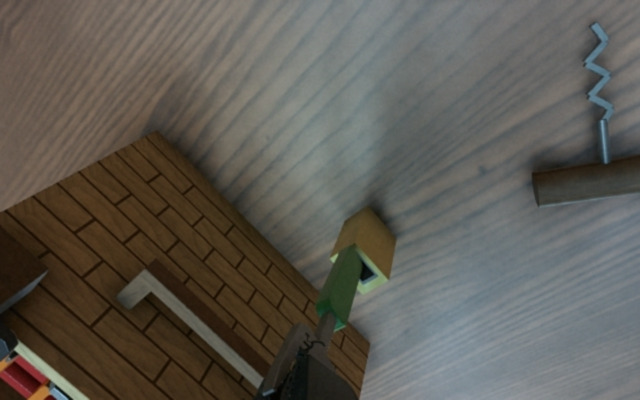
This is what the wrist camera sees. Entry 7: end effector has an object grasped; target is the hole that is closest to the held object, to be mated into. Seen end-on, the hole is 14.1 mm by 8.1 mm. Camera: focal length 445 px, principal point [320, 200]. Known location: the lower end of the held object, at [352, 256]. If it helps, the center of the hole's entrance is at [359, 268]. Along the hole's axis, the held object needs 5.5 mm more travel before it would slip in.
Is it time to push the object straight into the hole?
Not yet. Tilt the object's rear end 14° farther from the camera, pivoting on its leading end. Roll it 8° counterclockwise, as seen from its rear end. Move the object 5.1 mm right and 8.8 mm farther from the camera. Then slide it straight in.
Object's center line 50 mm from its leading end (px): [335, 302]
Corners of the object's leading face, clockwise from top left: [341, 250], [352, 245], [362, 262], [351, 268]
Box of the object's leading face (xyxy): [341, 245, 362, 268]
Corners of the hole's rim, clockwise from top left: [344, 261], [356, 254], [374, 274], [362, 281]
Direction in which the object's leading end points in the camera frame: [0.19, -0.21, 0.96]
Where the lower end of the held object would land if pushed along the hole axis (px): [354, 250]
